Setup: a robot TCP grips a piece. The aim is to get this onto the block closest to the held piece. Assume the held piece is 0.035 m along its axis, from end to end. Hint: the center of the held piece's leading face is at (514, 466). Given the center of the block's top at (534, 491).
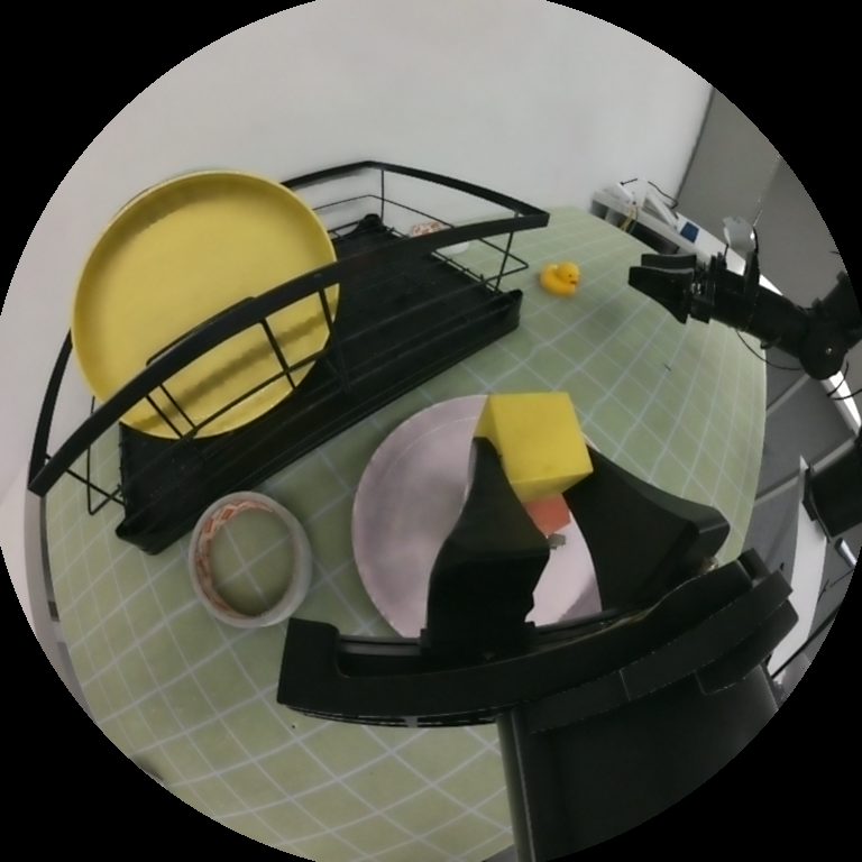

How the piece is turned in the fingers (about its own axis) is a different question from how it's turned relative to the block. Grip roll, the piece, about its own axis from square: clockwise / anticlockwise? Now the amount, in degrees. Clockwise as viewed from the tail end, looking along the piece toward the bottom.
6° anticlockwise
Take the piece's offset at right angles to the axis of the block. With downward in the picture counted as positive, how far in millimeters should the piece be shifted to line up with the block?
+8 mm
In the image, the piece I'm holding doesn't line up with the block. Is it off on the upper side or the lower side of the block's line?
upper
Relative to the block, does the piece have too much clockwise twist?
No.
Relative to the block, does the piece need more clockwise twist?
Yes.
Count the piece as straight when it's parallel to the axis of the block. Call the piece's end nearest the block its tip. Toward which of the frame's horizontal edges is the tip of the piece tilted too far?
Toward the top edge
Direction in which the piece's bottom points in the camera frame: [-0.05, 0.45, 0.89]
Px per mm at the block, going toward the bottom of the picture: 2.0
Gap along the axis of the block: 11 mm
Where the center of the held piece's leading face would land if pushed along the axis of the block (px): (508, 475)
